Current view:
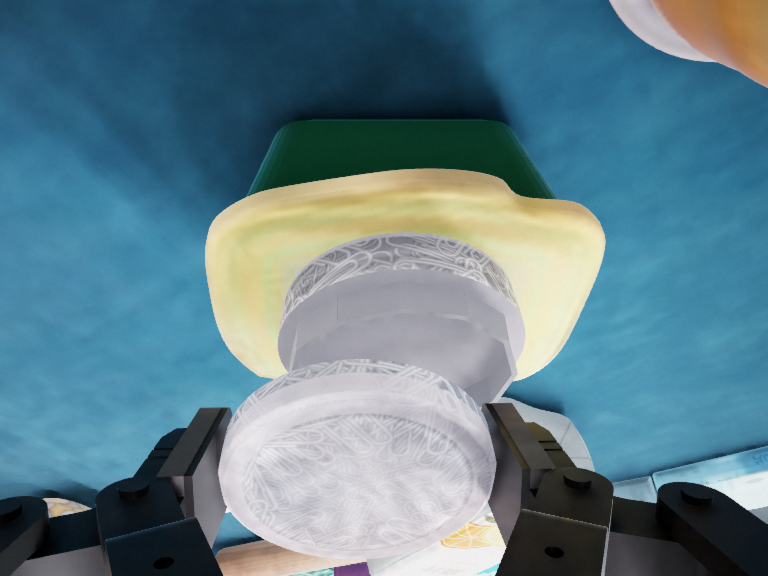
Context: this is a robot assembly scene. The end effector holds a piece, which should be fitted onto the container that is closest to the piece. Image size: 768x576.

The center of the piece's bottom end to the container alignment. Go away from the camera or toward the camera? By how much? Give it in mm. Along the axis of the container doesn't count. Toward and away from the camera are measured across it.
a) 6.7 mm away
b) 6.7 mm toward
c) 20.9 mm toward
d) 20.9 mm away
b
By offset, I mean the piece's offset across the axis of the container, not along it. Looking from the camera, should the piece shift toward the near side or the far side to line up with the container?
Near side
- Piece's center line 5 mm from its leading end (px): (358, 471)
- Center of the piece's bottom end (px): (358, 453)
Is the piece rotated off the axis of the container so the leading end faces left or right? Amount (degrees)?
1° left
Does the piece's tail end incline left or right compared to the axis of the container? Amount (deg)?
1° right
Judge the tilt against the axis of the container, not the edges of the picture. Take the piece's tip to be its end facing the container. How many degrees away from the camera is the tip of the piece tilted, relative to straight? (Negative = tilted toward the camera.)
12°
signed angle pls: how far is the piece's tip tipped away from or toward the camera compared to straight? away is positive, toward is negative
+12°
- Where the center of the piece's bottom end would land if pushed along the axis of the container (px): (358, 394)
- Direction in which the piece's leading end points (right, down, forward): [-0.04, -0.61, 0.79]
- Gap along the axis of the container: 16.0 mm
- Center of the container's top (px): (403, 379)
